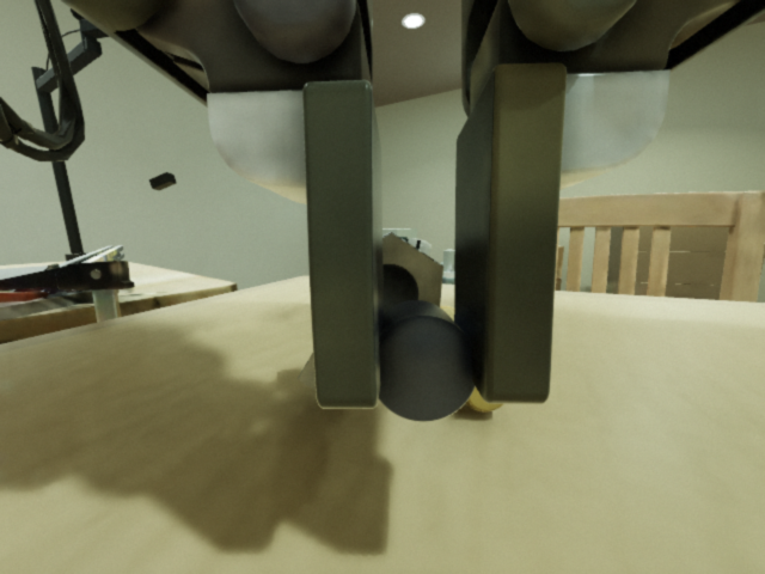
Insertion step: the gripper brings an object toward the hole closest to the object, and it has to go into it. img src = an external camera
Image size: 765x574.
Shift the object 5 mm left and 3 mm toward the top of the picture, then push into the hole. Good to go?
Not yet. Swing the object's rear end 5° toward the bottom of the picture, pivoting on its leading end. Then make that move, and guide it straight in.

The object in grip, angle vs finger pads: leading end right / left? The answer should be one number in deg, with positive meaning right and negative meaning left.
-1
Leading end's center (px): [415, 341]
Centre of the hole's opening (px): [388, 294]
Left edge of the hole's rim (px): [357, 294]
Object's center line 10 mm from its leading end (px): [420, 359]
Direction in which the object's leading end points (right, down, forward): [0.03, -0.10, 0.99]
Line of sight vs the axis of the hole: 12°
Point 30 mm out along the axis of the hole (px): [388, 330]

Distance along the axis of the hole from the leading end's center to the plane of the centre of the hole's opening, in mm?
Hard to tell when looking along the axis: roughly 19 to 30 mm. A look from the side would help.
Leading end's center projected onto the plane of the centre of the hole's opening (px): [406, 304]
